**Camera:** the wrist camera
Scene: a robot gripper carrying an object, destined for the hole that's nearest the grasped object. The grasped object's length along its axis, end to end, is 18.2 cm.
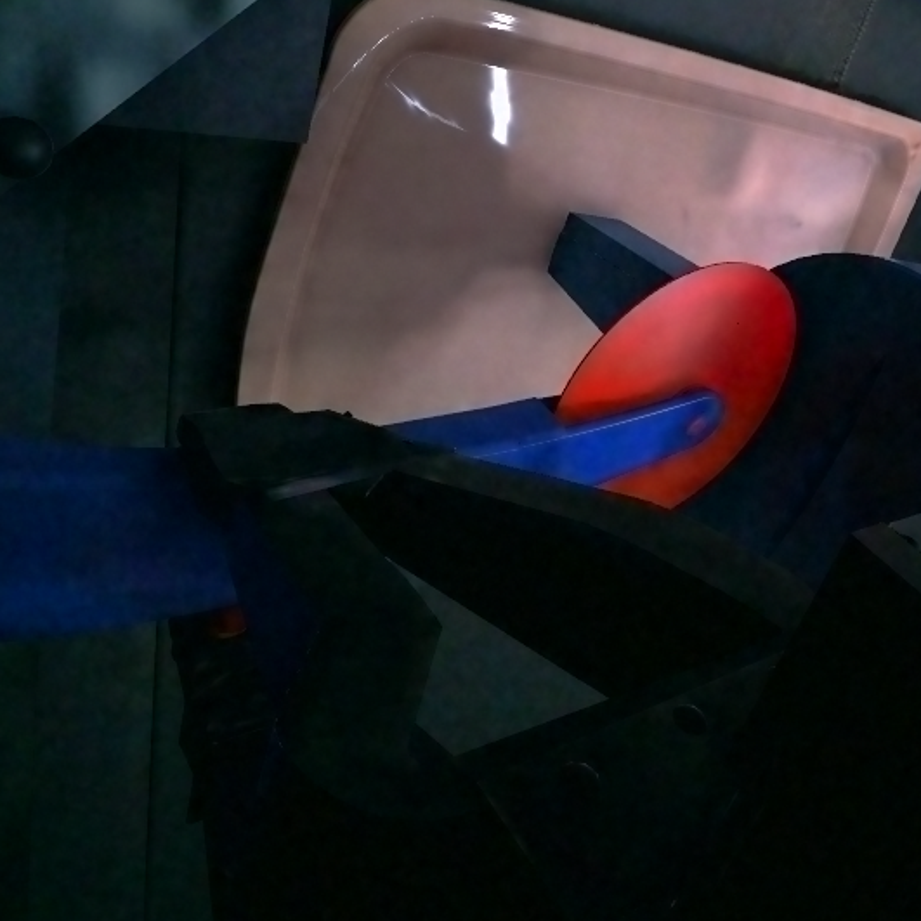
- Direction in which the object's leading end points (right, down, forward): [0.75, -0.14, 0.65]
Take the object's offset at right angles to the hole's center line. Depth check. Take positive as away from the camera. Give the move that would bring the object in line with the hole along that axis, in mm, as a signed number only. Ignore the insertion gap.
-6.6
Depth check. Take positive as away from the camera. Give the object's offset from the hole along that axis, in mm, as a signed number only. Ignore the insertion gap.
+6.6
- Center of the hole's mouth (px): [819, 465]
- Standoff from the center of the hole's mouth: 3.2 mm
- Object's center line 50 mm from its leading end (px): [592, 416]
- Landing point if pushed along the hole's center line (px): [788, 387]
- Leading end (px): [779, 387]
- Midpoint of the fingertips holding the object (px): [232, 506]
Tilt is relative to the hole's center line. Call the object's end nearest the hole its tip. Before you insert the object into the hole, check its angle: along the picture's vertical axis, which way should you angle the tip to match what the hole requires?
Down
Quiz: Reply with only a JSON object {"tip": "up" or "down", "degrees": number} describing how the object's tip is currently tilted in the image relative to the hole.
{"tip": "up", "degrees": 5}
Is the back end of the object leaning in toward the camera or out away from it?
away
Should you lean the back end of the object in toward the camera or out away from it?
toward
